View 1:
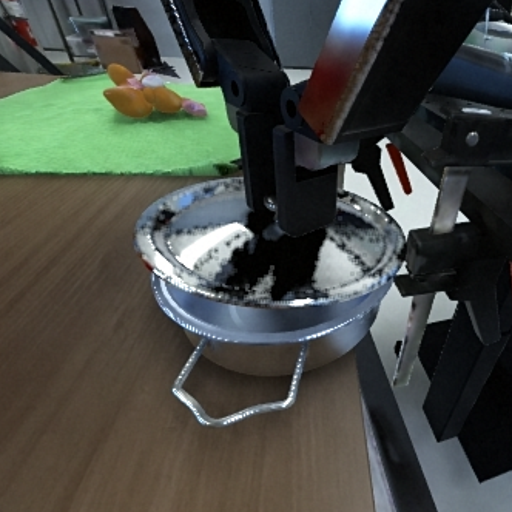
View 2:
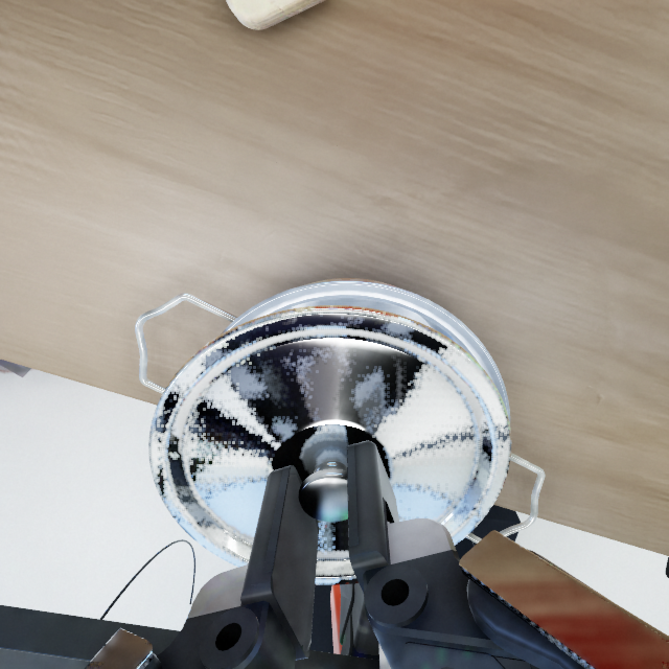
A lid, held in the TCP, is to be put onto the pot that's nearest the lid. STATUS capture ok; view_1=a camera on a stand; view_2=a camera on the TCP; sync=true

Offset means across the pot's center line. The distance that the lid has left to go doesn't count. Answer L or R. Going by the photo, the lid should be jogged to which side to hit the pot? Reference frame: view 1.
L
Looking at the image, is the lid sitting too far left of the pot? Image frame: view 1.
No
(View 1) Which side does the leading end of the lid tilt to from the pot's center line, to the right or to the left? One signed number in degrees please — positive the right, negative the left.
-7
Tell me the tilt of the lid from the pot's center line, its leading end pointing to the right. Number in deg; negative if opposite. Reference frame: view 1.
-7
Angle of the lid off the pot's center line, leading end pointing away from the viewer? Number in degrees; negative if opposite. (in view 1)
-5
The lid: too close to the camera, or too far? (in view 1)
Too close
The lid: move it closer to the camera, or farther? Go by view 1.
Farther
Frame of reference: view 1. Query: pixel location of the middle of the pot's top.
[285, 247]
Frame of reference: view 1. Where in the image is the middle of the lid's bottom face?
[286, 229]
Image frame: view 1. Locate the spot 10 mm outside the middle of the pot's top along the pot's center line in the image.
[283, 228]
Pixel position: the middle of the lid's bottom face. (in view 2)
[331, 462]
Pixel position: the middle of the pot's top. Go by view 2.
[346, 438]
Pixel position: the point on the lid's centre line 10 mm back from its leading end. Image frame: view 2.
[331, 489]
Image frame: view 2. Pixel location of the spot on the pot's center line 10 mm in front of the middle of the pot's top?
[346, 458]
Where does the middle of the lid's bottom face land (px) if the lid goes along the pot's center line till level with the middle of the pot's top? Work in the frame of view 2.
[333, 438]
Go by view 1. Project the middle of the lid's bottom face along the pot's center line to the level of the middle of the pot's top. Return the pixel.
[287, 252]
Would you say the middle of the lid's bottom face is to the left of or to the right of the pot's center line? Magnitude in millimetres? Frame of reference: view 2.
left, 4 mm
